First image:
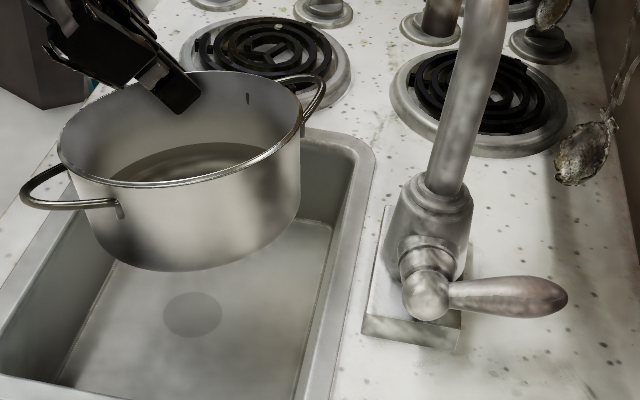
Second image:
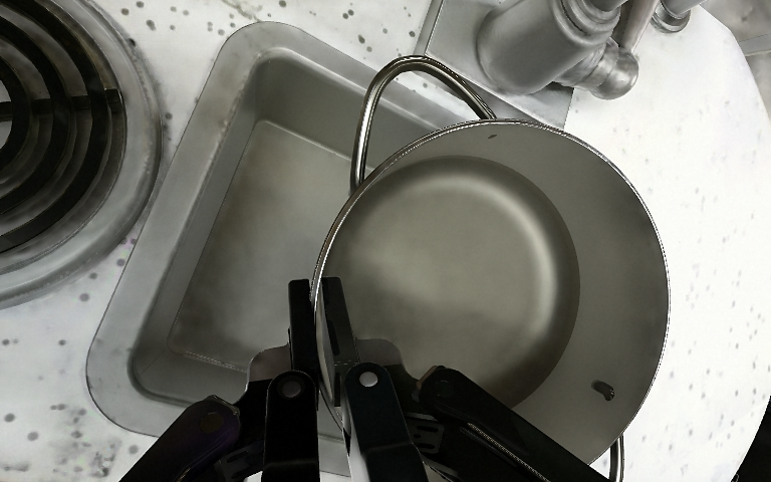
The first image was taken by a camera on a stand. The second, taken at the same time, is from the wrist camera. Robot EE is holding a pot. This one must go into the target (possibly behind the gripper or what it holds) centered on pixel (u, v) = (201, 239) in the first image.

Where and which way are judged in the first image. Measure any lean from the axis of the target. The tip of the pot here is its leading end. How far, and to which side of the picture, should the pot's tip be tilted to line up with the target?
7° to the left
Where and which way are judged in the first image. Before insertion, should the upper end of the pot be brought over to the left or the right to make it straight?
right
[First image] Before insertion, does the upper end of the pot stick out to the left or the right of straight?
left
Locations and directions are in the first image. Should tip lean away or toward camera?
away
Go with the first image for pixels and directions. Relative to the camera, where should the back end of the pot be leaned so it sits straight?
Toward the camera
